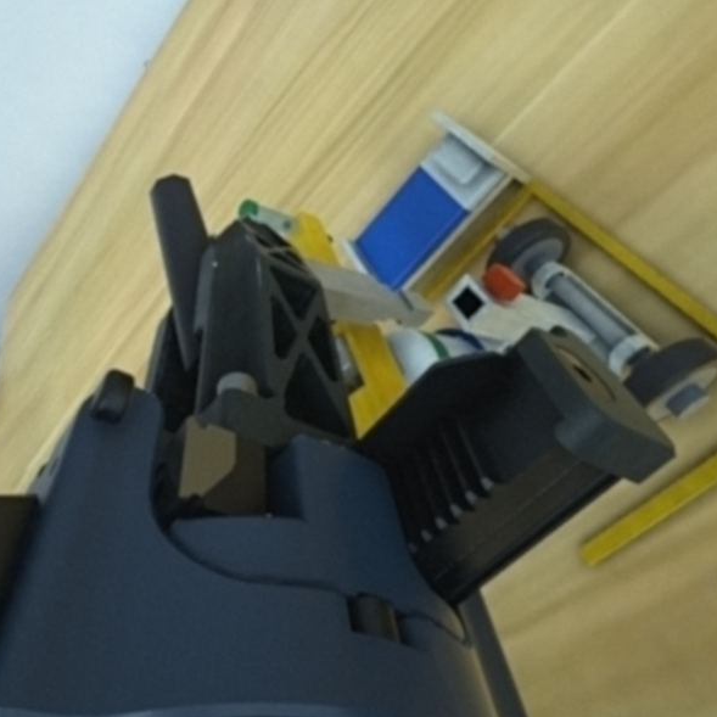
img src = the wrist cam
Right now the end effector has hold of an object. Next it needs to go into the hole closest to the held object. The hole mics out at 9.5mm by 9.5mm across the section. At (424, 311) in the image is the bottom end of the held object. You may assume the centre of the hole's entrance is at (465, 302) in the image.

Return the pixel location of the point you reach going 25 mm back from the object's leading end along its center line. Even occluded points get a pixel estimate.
(381, 302)
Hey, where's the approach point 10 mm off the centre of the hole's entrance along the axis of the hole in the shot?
(451, 298)
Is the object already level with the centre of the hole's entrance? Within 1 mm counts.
No
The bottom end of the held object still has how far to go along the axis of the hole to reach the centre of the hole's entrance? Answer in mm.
13 mm
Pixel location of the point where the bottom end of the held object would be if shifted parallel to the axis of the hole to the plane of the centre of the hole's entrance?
(444, 316)
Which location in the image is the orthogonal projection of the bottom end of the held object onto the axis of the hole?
(446, 296)
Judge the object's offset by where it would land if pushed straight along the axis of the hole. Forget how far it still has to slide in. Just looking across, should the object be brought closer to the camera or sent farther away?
closer
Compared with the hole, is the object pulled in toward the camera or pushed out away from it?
Pushed out
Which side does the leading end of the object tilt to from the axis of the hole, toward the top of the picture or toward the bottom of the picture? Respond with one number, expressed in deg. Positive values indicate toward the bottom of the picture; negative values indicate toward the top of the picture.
-1
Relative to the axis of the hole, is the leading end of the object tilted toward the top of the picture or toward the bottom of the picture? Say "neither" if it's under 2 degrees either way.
neither
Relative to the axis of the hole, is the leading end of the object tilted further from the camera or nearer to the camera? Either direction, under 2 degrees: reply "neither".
neither
